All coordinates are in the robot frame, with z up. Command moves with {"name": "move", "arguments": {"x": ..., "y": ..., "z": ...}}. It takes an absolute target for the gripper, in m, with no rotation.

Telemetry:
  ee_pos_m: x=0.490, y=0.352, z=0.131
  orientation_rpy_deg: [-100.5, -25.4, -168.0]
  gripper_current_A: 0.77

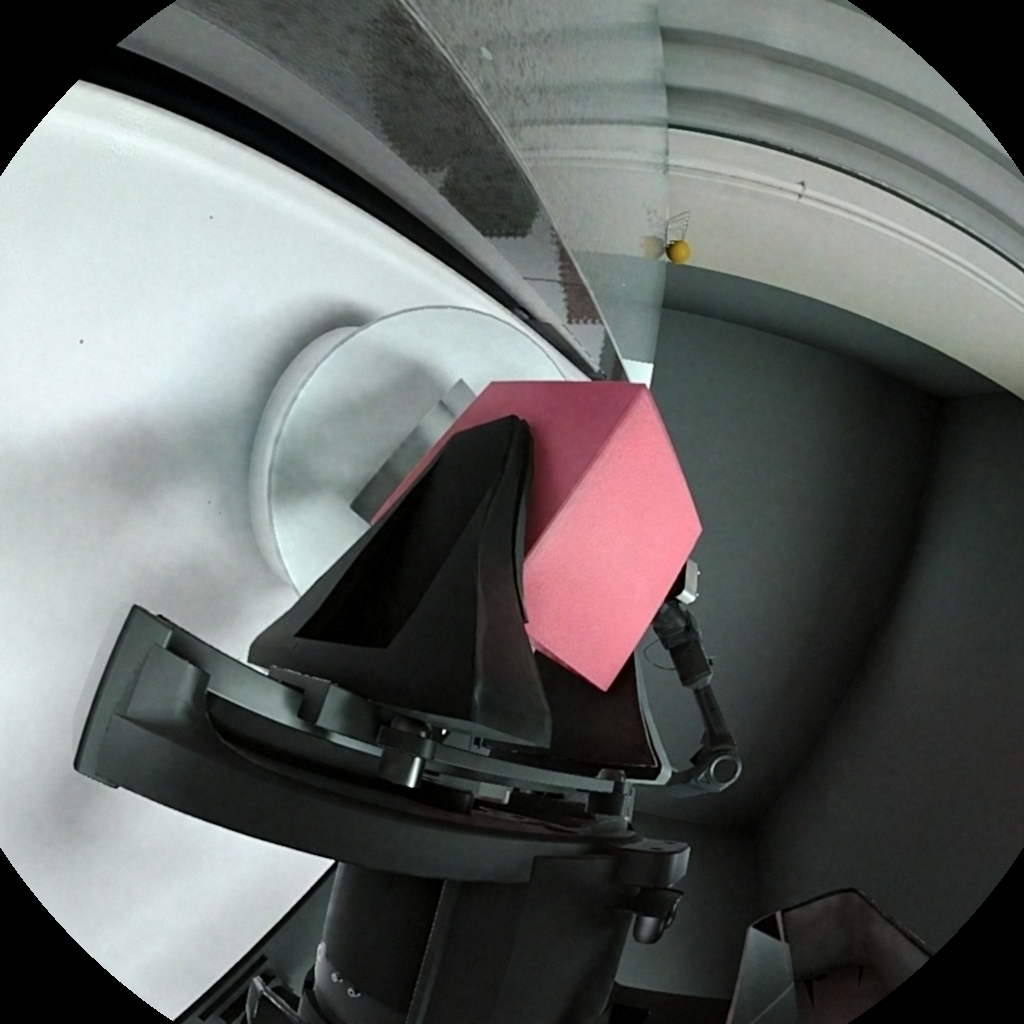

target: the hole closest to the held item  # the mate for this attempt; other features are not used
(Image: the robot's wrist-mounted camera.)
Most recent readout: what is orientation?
[-100.5, -25.4, -168.0]
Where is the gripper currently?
x=0.490, y=0.352, z=0.131
